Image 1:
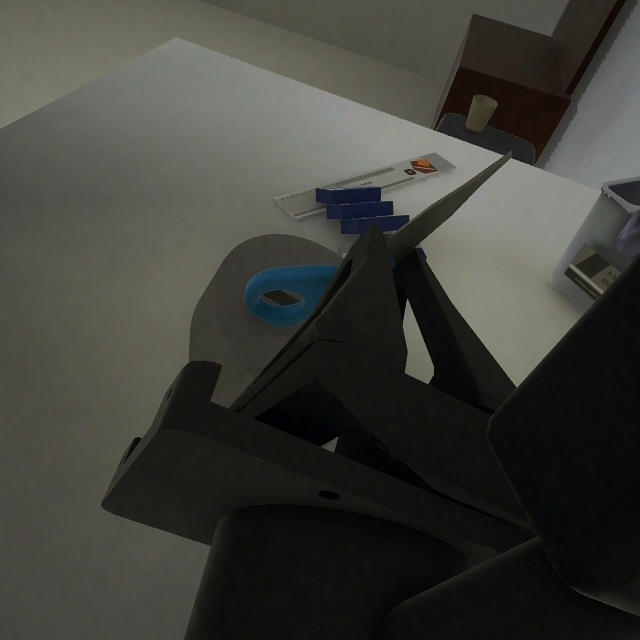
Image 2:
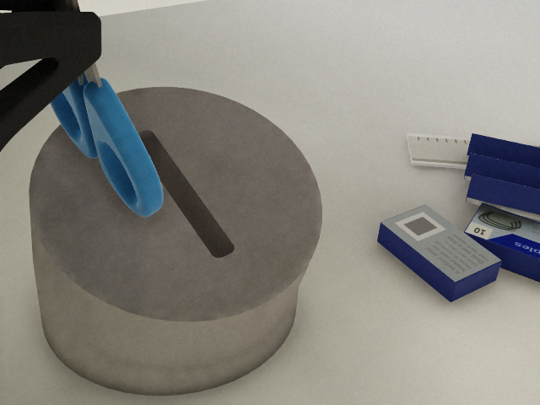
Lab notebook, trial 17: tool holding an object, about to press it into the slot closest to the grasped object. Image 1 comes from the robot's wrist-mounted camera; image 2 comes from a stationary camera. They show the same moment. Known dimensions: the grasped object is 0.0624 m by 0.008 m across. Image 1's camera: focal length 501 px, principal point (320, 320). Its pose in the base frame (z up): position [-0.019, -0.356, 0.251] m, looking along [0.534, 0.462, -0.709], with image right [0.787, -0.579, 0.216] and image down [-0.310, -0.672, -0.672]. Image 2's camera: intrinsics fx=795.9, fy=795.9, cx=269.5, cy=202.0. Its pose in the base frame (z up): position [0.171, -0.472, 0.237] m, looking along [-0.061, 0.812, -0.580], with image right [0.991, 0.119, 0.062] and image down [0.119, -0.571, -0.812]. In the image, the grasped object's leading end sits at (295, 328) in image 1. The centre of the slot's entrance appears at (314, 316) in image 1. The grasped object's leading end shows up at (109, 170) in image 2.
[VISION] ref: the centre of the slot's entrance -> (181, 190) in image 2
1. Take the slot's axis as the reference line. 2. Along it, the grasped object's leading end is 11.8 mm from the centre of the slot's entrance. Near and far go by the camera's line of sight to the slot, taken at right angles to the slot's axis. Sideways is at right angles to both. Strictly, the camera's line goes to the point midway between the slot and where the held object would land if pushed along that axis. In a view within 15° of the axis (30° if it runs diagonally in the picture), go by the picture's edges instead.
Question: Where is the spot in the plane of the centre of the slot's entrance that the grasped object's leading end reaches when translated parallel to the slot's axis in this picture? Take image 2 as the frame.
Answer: (108, 190)

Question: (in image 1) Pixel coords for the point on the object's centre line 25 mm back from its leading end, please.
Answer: (319, 308)

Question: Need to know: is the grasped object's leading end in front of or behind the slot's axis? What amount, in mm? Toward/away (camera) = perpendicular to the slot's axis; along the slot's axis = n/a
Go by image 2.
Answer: 4 mm in front

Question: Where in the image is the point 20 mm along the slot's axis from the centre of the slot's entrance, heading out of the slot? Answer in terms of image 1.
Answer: (334, 295)

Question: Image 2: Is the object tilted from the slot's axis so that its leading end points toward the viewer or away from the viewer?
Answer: away

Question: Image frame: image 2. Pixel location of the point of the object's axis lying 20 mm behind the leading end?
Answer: (101, 137)

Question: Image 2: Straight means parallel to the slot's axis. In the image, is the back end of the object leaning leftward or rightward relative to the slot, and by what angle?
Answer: Leftward, 10°

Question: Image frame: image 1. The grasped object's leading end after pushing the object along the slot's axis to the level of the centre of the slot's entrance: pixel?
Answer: (284, 340)

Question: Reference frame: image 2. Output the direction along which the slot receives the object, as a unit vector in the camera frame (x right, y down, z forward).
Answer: [-0.20, 0.59, 0.78]

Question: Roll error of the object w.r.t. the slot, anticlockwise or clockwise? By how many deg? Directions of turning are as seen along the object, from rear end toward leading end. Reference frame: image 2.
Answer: 6° anticlockwise

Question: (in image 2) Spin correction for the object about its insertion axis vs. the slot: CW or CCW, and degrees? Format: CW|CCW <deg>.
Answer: CW 6

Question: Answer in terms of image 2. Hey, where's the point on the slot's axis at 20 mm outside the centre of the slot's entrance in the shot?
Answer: (187, 156)
